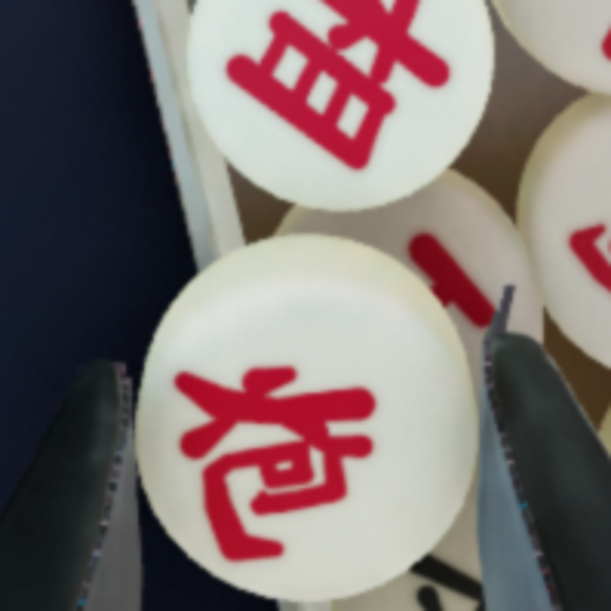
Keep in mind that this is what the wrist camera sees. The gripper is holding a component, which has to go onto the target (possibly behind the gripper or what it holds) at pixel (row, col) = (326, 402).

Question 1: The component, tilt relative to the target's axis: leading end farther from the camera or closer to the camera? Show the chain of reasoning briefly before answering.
Leading end at [306, 379]
10 mm back along its center line: [306, 458]
If it were straight, that would be at [306, 438]
The difference has a component of 20.9 px farther from the camera
At about 13.81 px/mm, that's 20.9 / 13.81 = 1.5 mm
Its tail end leans asin(1.5 / 10) = 9° that way, so its leading end points closer to the camera
=> closer
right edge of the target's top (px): [544, 313]
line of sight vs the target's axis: 21°
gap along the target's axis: 10.3 mm
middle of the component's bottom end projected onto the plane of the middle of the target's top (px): [306, 329]
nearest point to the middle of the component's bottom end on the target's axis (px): [411, 376]
